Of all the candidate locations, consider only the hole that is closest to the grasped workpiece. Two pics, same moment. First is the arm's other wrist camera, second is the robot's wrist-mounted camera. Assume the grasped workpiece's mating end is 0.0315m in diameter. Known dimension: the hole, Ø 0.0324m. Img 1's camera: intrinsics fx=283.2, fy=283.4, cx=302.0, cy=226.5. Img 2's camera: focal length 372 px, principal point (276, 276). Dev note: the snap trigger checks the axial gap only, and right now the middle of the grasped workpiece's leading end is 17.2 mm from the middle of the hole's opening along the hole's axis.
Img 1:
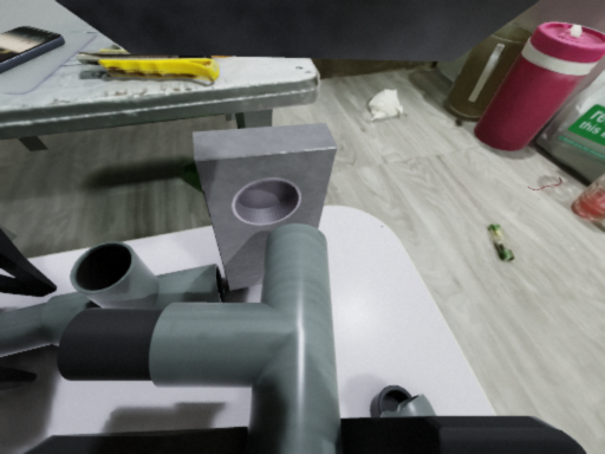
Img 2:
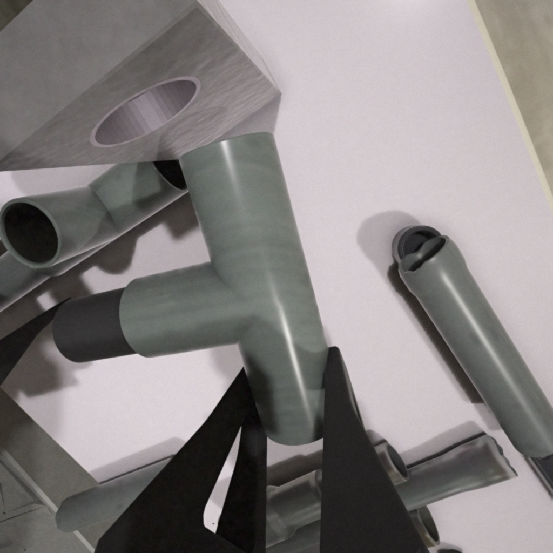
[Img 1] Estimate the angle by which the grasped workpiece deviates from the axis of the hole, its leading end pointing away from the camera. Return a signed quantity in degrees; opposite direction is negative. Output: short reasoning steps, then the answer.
If it were straight, the grasped workpiece would be seen about 59° from end-on
It's seen about 53° from end-on
Its tail end leans 59 - 53 = 6° towards the camera, so its leading end points away from the camera
Answer: 6
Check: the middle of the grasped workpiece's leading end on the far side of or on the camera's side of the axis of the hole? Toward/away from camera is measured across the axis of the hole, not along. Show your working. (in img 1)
Img 1: leading end at (296, 242), hole at (267, 203)
Img 2: leading end at (226, 146), hole at (147, 114)
Let g be the gap along the axis, d the offset away from img 1's camera, and s the offset to the right in img 1
s ≈ 9.2 mm
In img 1 it looks 23.2 mm out along the axis: 0.76 g + 0.65 d - 0.03 s = 23.2
In img 2 it looks 19.0 mm out along the axis: 0.96 g + 0.24 d - 0.15 s = 19.0
Solving: g = 17.2 mm, d = 16.0 mm
Answer: Far side
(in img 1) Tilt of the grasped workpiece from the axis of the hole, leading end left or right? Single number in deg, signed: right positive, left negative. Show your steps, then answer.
Leading end at (296, 242)
50 mm back along its center line: (295, 340)
If it were straight, that would be at (324, 339)
The difference has a component of 28.5 px left
At about 2.42 px/mm, that's 28.5 / 2.42 = 11.8 mm
Its tail end leans asin(11.8 / 50) = 14° that way, so its leading end points right
Answer: 14
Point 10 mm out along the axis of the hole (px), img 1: (271, 218)
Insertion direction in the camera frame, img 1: [-0.25, -0.79, 0.56]
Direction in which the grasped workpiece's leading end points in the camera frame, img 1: [0.00, -0.76, 0.65]
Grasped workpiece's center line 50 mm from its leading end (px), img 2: (267, 290)
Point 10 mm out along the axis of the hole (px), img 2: (167, 146)
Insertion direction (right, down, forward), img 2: [-0.50, -0.84, -0.21]
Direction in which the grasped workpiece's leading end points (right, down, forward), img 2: [-0.26, -0.94, -0.22]
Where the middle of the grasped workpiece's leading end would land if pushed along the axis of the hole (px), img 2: (197, 96)
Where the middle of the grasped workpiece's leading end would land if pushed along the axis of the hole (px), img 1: (289, 217)
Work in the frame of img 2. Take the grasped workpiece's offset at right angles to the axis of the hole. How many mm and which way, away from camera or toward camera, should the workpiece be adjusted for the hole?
9.9 mm toward the camera.
